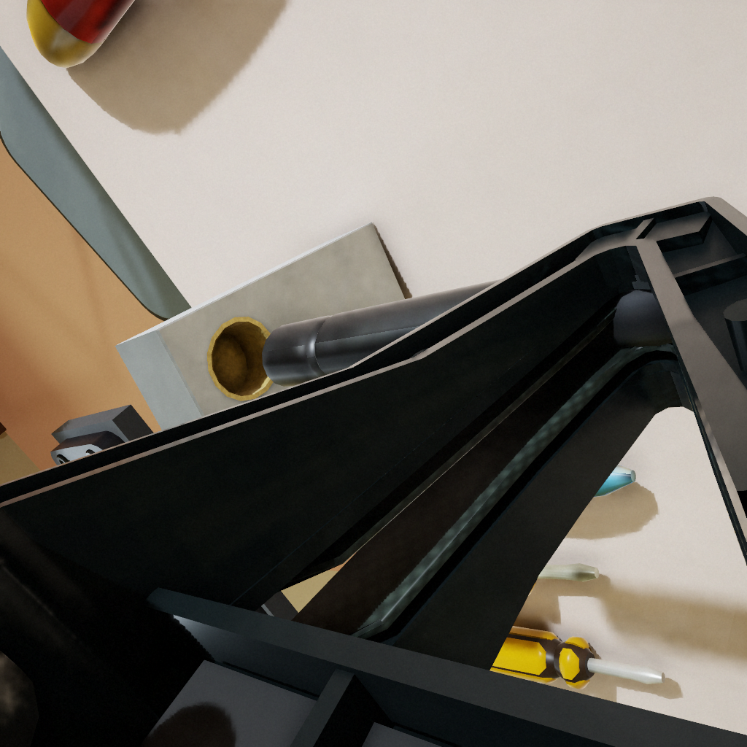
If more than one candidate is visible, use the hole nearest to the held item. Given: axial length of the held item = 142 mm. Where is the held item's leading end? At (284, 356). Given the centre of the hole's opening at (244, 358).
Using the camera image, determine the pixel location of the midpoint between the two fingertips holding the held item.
(675, 273)
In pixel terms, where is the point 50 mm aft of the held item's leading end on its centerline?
(552, 315)
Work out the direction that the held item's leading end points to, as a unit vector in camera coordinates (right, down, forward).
[-0.72, 0.08, 0.69]
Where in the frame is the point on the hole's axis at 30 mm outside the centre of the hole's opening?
(344, 331)
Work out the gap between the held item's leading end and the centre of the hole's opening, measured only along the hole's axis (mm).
23.0 mm
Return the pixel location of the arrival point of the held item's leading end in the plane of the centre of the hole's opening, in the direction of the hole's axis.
(211, 374)
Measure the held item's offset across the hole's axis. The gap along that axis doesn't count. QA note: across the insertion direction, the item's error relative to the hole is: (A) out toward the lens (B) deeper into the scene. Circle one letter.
A
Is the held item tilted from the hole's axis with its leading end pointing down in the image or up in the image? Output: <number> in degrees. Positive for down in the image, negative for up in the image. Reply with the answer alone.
-4
